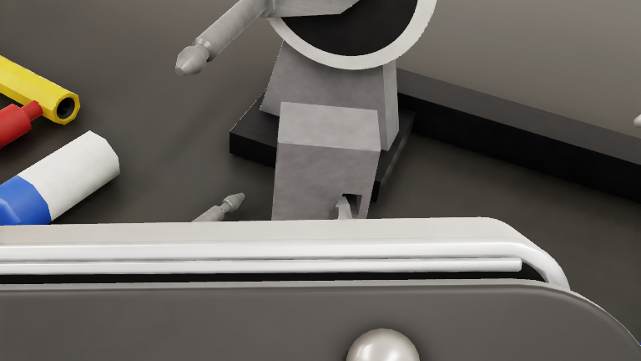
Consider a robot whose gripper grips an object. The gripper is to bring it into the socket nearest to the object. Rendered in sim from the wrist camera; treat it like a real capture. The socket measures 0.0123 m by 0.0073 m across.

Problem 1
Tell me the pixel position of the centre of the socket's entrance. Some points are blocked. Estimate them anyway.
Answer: [350, 206]

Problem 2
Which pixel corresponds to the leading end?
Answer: [344, 203]

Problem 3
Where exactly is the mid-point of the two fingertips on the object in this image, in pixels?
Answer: [342, 309]

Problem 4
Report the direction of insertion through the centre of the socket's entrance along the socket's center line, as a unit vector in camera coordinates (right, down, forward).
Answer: [0.01, -0.66, 0.75]

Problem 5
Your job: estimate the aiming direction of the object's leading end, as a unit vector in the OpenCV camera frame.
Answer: [0.02, -0.65, 0.76]

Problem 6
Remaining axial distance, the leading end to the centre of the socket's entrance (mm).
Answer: 0.6 mm

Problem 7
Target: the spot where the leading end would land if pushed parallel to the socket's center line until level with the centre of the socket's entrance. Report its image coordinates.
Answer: [344, 201]

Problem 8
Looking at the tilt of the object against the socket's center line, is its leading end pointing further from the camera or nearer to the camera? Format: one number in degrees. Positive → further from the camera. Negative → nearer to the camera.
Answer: +1

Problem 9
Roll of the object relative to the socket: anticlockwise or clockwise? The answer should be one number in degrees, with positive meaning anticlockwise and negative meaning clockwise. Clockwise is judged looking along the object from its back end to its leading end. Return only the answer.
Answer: +17

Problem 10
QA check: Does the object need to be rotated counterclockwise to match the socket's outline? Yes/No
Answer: No

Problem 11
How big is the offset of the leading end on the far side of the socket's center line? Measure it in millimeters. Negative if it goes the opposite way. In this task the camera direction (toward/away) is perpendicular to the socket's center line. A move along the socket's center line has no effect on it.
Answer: -2.2

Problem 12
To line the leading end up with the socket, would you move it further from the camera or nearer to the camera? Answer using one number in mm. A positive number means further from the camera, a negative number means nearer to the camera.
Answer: +2.2
